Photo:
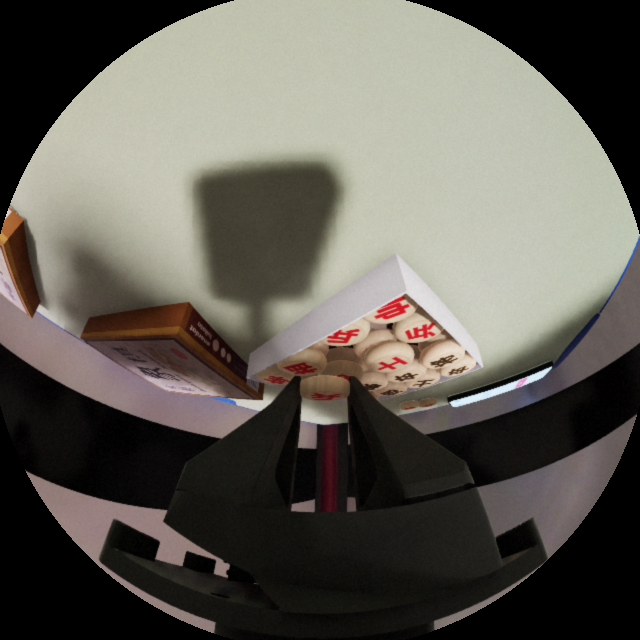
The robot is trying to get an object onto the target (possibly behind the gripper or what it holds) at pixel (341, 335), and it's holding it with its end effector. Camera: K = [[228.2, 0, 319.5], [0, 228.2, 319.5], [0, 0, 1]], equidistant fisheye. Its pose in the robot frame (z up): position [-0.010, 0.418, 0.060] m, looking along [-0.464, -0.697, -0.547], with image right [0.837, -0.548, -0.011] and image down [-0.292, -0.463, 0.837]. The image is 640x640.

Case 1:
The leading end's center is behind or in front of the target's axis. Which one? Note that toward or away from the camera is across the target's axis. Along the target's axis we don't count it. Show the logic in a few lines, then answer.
Leading end at (324,381), target at (341,335)
Gap along the axis ≈ 14.9 mm
Pushed straight on, it lands at (324,355)
Its miss has a component of 19.0 px away from the viewer
Scale that way ≈ 0.9 px/mm
Offset = 19.0 / 0.9 = 21.1 mm
Answer: Behind

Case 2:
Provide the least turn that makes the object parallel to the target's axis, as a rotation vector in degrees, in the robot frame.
[-1, 1, 0]

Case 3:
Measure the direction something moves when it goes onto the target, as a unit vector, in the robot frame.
[0.00, 0.00, -1.00]

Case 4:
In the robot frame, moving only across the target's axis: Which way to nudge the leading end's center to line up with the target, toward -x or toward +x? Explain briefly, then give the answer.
Move to the right ≈ 8.4 mm, along [0.87, -0.50, 0.00]
Move away from the viewer ≈ -21.1 mm, along [-0.50, -0.87, 0.00]
x: 8.4 × 0.87 + -21.1 × -0.5 = 17.9 mm
Answer: +x

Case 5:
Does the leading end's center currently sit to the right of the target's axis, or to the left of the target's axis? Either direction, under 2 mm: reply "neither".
Left

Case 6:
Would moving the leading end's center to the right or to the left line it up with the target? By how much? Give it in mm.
8.4 mm right

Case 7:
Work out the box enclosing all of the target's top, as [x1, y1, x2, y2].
[314, 321, 368, 347]

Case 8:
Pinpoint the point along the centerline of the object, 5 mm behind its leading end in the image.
(324,391)

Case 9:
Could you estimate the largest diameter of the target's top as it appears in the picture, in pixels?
54

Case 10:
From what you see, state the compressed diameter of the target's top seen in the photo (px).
27

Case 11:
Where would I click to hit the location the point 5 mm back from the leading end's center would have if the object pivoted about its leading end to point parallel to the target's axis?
(324,390)
